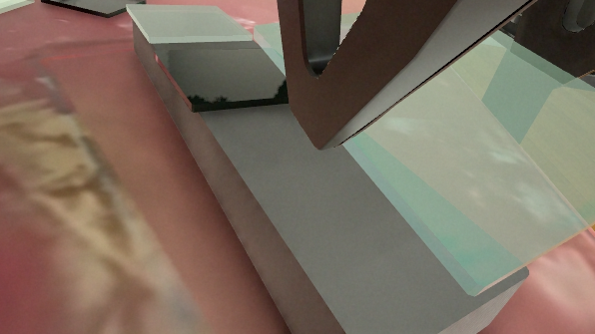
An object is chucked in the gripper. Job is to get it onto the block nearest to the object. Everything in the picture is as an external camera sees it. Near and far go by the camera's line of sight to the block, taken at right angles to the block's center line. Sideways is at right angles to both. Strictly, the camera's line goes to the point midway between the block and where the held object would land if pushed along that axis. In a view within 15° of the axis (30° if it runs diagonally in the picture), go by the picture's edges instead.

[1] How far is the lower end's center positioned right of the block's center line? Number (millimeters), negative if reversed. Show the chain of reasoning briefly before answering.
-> Lower end at x=453, y=95, block at x=338, y=180
Gap along the axis ≈ 32.2 mm
Pushed straight on, it lands at x=406, y=200
Its miss has a component of 70.7 px right
Scale that way ≈ 3.69 px/mm
Offset = 70.7 / 3.69 = 19.2 mm
Final answer: 19.2
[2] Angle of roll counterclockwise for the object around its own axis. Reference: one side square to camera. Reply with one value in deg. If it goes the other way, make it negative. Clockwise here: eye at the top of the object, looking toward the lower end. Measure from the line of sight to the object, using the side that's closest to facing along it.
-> -31
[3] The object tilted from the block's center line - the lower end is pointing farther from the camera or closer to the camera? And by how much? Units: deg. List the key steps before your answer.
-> If it were straight, the object would be seen about 71° from end-on
It's seen about 61° from end-on
Its top leans 71 - 61 = 10° closer to the camera, so its lower end points farther from the camera
Final answer: 10° farther
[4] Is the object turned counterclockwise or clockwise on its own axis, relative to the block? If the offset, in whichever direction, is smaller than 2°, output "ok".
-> ok
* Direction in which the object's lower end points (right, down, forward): [-0.11, 0.70, 0.70]
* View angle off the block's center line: 54°
